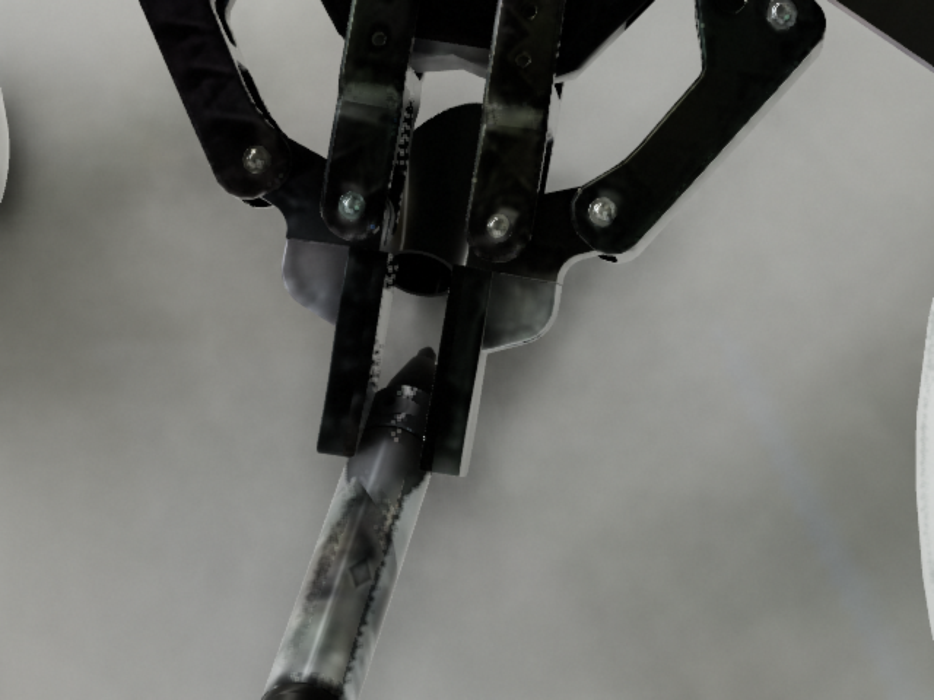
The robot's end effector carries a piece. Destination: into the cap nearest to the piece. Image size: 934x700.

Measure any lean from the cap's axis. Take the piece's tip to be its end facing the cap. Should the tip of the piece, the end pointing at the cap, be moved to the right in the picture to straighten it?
No
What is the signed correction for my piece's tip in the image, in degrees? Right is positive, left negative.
-3°
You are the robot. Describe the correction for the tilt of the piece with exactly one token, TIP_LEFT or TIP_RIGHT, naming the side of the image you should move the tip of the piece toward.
TIP_LEFT
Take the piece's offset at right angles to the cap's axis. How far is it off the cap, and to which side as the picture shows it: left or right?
5.2 mm to the right
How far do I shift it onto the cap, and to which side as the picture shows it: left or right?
5.2 mm to the left
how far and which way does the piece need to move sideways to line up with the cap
5.2 mm left
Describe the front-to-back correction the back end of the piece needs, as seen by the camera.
Leaning away from the camera
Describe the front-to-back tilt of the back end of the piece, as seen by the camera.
Leaning toward the camera
